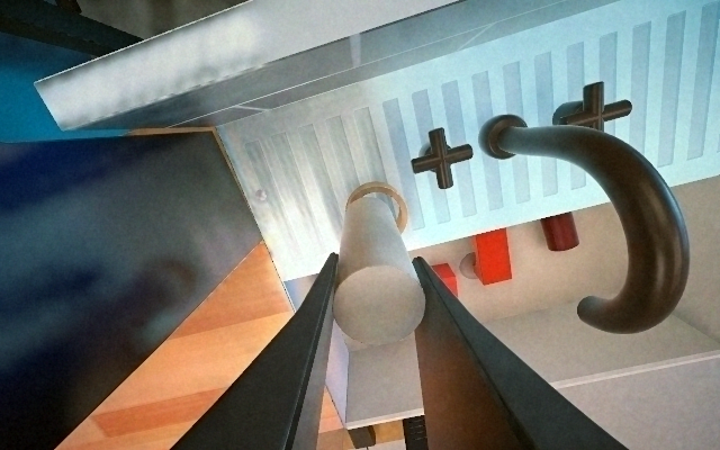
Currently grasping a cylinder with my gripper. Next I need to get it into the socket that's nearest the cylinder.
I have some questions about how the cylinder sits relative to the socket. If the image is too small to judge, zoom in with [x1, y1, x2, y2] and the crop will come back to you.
[270, 130, 460, 320]
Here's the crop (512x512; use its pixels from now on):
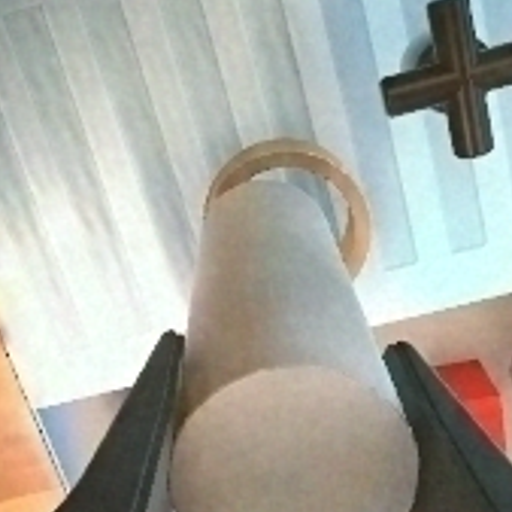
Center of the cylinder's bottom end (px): [264, 243]
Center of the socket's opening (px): [286, 235]
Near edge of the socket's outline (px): [279, 167]
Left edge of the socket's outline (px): [218, 243]
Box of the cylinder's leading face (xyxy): [199, 178, 329, 304]
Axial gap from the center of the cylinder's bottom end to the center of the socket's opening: 10 mm
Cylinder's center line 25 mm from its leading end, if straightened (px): [267, 285]
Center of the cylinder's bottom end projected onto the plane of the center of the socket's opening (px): [263, 228]
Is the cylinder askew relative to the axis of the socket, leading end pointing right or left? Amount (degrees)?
1 degree left
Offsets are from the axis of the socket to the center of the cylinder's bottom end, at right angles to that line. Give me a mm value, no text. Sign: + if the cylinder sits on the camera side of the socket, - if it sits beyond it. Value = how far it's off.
2
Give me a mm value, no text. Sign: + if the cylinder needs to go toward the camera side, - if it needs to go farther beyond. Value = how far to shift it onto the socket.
-2
